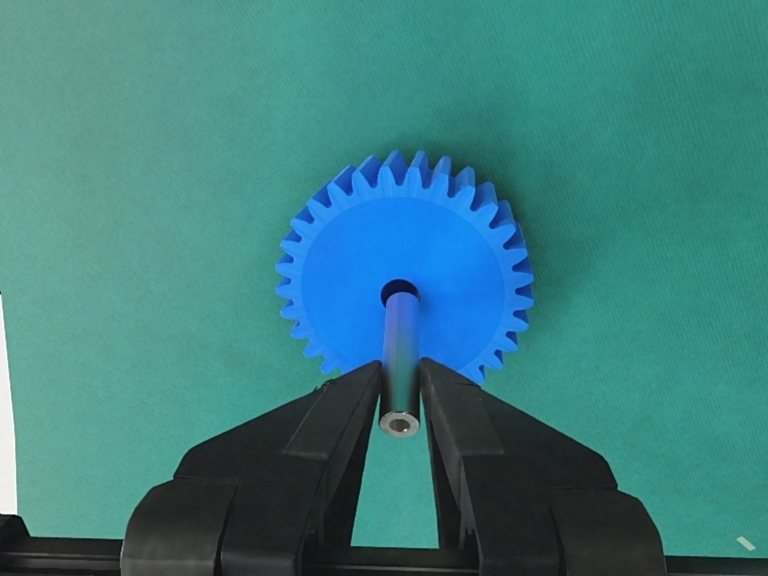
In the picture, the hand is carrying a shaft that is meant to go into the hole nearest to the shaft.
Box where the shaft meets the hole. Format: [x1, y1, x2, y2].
[320, 250, 490, 420]
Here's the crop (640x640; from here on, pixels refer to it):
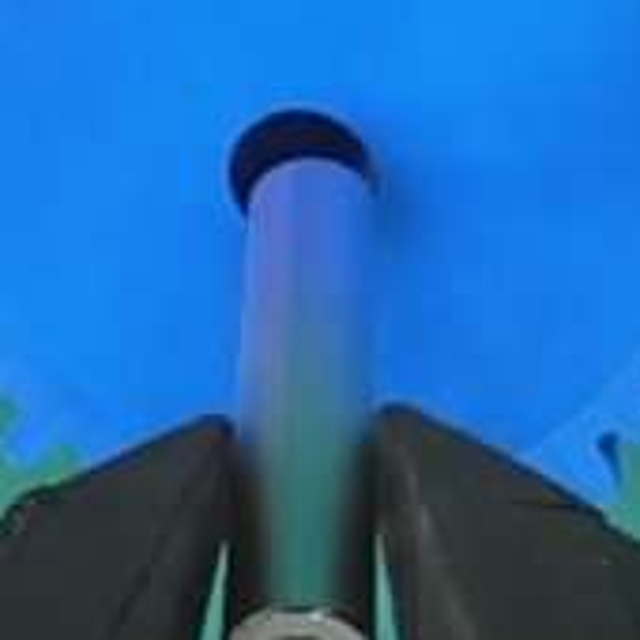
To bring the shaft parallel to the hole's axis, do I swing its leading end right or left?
Right
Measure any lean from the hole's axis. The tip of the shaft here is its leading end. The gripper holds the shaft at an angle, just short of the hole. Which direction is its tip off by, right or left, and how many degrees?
Left, 8.1 degrees
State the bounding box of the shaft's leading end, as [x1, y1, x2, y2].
[250, 156, 374, 250]
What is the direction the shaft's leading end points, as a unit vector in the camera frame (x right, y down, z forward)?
[0.05, -0.62, 0.78]
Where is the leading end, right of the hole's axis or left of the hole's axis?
Right
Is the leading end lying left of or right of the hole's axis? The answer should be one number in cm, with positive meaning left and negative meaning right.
-0.17
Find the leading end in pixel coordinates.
(312, 204)
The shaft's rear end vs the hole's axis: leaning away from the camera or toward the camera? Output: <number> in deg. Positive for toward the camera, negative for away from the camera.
-12.5
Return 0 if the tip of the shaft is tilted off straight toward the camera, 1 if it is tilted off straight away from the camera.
0
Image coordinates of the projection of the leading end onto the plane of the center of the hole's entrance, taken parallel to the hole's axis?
(317, 182)
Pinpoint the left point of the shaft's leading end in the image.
(251, 194)
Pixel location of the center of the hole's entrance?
(301, 177)
